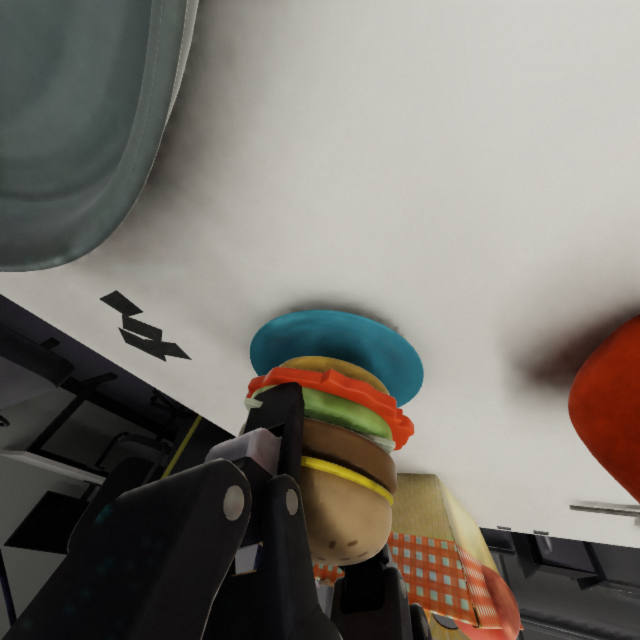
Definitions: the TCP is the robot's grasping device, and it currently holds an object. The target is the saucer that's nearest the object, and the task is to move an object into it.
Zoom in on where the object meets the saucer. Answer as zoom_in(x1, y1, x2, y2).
zoom_in(190, 240, 500, 550)
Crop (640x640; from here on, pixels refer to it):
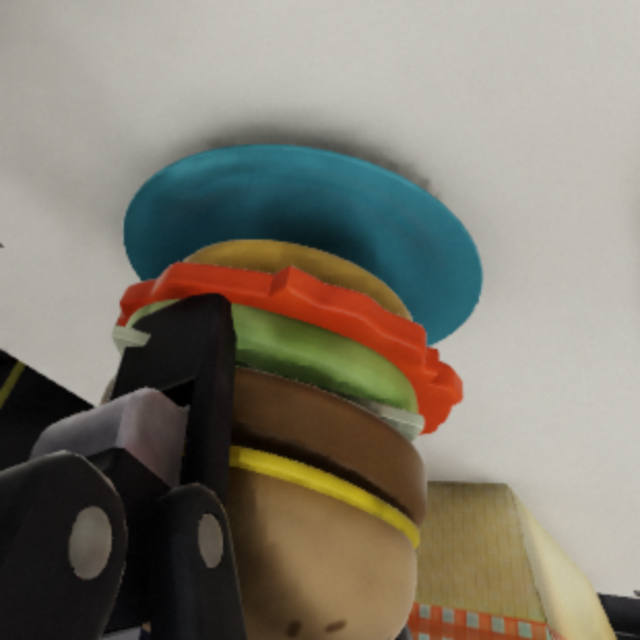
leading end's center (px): [290, 306]
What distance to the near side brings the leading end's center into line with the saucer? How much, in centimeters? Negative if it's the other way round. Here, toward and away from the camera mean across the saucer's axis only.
-0.52
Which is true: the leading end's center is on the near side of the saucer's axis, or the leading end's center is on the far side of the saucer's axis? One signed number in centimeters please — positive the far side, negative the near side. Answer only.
-0.52
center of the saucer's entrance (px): [294, 281]
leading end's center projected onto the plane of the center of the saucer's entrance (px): [296, 271]
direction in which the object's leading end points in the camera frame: [0.21, -0.70, 0.69]
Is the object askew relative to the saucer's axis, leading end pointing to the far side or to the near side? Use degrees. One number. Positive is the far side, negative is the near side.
-1
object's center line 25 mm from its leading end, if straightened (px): [272, 406]
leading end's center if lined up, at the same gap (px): [288, 316]
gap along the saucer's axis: 1.09 cm
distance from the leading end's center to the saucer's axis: 0.52 cm
